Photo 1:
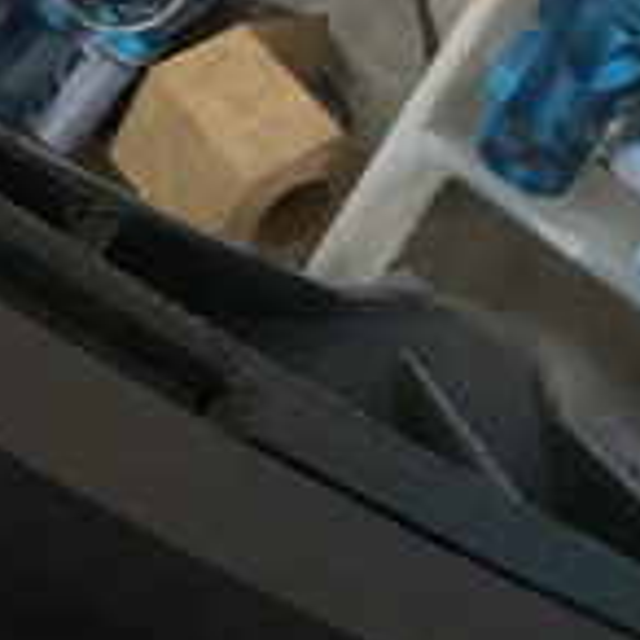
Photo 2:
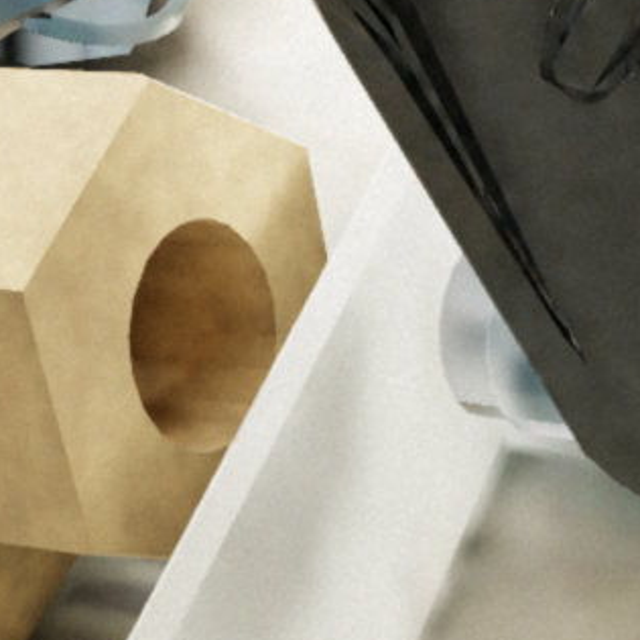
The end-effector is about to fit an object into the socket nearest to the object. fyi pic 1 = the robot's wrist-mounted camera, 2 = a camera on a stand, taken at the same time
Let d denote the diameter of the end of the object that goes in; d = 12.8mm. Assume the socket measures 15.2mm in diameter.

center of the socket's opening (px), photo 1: (291, 216)
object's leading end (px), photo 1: (377, 294)
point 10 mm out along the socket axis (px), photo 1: (330, 261)
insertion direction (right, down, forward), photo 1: [-0.65, -0.65, 0.38]
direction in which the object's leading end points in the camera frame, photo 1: [-0.66, -0.67, 0.35]
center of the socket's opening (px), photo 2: (206, 337)
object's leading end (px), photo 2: (483, 323)
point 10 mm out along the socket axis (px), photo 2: (336, 349)
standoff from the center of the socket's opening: 19.9 mm
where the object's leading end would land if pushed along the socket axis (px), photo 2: (219, 300)
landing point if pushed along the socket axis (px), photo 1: (296, 203)

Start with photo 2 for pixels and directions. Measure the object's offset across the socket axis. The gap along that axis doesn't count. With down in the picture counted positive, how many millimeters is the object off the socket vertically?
-2.5 mm

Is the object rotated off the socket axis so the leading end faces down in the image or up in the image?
up

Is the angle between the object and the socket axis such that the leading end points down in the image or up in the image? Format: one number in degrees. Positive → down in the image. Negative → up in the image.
-2

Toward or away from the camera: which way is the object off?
Away from the camera

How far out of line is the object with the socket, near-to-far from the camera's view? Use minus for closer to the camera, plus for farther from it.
+1.2 mm

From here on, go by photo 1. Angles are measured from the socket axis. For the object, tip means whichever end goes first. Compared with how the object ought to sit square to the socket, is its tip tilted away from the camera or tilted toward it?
Toward it

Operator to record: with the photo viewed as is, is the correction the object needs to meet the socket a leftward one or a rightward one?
Leftward

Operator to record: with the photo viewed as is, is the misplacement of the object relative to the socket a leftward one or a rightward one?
Rightward
